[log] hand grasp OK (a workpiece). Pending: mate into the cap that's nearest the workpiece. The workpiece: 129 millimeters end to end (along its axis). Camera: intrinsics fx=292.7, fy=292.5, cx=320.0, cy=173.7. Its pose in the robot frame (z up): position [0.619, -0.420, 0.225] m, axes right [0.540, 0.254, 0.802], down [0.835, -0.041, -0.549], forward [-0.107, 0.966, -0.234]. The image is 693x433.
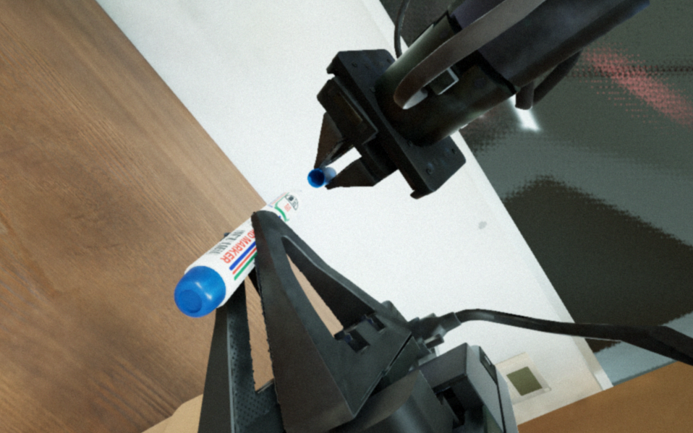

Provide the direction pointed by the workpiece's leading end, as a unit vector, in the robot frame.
[-0.16, 0.99, 0.02]
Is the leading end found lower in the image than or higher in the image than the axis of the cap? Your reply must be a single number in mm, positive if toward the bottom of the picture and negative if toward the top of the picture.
6
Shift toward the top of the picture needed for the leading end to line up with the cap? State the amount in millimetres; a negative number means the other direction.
6
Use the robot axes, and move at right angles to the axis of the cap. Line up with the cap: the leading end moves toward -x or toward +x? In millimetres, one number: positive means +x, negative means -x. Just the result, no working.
-4
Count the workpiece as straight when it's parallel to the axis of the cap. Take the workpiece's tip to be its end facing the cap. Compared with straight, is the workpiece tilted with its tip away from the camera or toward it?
It's tilted with its tip away from the camera.
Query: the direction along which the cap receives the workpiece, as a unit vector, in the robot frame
[0.00, 1.00, 0.06]
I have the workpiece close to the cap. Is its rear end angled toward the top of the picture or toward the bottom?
Bottom
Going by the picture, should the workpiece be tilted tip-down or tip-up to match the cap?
tip-down
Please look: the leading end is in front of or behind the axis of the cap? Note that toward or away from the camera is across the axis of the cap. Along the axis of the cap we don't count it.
Behind
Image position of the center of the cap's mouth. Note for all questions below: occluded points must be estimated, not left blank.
[316, 178]
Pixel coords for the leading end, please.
[300, 191]
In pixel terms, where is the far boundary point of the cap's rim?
[308, 180]
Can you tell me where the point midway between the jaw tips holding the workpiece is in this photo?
[246, 224]
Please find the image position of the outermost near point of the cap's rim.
[324, 175]
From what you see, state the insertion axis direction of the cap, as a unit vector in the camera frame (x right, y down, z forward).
[0.30, -0.08, 0.95]
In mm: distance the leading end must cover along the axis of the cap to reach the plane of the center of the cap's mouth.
26 mm
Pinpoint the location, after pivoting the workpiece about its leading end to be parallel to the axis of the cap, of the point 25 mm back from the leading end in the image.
[286, 196]
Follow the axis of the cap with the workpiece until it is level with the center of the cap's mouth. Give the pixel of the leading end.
[312, 187]
